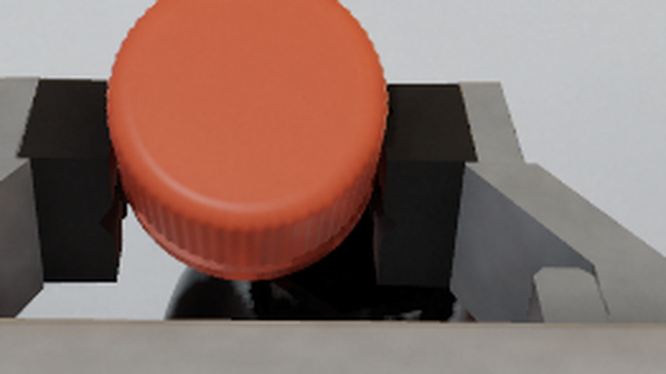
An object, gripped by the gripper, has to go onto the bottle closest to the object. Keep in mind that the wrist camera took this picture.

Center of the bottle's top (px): (358, 226)
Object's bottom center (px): (248, 153)
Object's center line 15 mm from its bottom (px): (247, 110)
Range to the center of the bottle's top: 15.1 cm
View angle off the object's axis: 18°
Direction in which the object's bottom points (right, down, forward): [0.00, 0.41, 0.91]
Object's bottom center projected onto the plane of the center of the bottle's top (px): (250, 181)
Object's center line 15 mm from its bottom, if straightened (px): (243, 90)
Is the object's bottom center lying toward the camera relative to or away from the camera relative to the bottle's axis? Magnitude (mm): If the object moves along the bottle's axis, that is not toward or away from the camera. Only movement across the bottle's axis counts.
5.8 mm away
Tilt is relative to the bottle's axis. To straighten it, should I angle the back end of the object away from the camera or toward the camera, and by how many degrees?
Away from the camera, 9 degrees
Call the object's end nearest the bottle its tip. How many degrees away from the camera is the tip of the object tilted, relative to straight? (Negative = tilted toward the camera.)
9°
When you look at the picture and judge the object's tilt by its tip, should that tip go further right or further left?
The tip should go further right.
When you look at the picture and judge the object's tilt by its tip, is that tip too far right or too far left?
The tip is too far left.
